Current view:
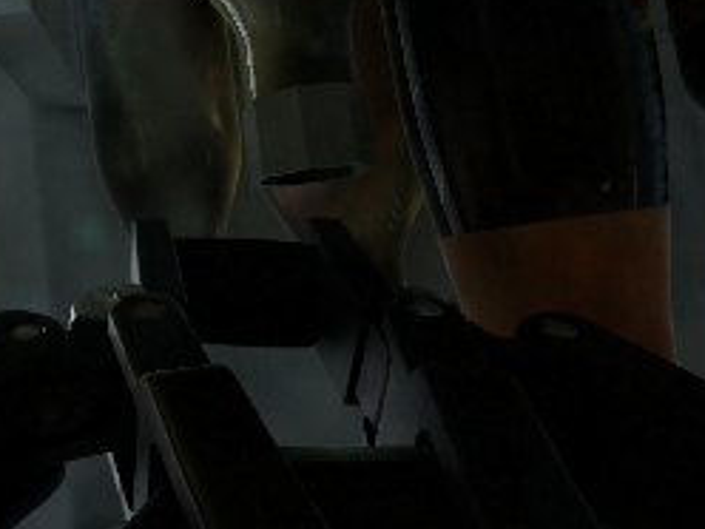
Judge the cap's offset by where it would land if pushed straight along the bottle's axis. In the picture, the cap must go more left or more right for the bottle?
More right

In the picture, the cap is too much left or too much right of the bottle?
Too much left

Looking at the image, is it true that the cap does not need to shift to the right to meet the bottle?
No

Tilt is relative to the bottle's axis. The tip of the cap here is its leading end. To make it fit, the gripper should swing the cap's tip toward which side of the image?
Left
